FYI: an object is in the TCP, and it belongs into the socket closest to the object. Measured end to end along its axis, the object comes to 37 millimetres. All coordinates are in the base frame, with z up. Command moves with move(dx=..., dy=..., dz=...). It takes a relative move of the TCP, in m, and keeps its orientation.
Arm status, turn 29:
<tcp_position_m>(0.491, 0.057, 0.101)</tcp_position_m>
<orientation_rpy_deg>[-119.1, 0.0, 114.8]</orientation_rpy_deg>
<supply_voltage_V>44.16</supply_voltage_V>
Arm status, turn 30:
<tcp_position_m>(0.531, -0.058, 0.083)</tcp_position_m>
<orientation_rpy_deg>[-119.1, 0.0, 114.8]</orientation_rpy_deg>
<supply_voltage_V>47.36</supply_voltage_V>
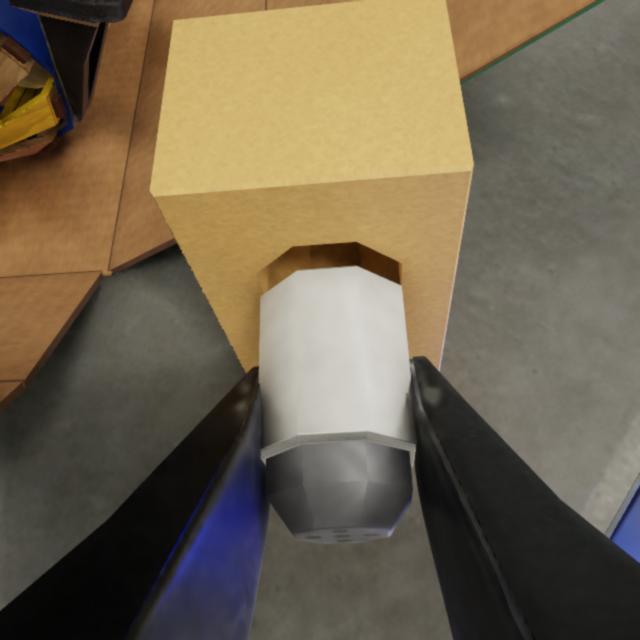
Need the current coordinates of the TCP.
(0.531, -0.058, 0.083)
